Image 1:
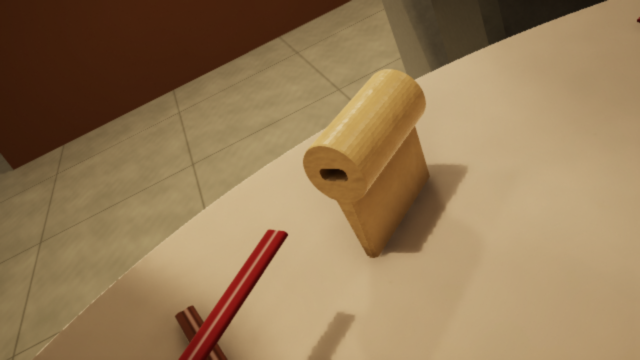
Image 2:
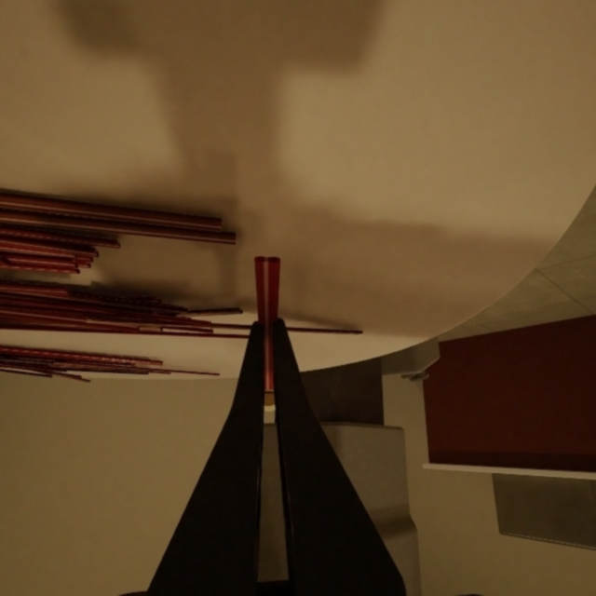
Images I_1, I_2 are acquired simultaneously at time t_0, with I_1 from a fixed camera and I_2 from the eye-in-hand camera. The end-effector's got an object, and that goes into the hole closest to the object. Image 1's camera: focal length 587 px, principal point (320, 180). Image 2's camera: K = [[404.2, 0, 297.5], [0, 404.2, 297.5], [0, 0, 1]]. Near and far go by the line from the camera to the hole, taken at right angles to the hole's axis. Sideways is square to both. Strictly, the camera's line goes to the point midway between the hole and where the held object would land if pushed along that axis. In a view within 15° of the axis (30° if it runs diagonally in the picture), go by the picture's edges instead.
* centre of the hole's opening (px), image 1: (333, 175)
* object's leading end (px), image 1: (277, 232)
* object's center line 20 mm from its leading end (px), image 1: (228, 304)
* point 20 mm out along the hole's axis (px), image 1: (290, 228)
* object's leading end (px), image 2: (268, 388)
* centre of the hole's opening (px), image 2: (268, 389)
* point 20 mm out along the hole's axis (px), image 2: (268, 385)
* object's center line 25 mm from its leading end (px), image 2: (268, 375)
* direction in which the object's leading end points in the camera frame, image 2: [-0.06, 0.43, 0.90]
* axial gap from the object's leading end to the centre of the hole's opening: 23.5 mm
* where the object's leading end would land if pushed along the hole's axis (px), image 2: (268, 393)
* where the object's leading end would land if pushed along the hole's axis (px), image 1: (329, 169)

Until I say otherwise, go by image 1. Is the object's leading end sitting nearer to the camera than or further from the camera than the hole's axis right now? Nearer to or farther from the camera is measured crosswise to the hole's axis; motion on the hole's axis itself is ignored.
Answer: nearer

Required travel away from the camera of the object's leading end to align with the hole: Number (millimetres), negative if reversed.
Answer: 0.9

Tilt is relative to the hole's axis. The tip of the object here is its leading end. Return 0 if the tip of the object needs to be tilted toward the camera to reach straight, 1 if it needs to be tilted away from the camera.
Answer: 1

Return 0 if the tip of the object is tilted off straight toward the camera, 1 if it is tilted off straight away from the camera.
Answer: 0
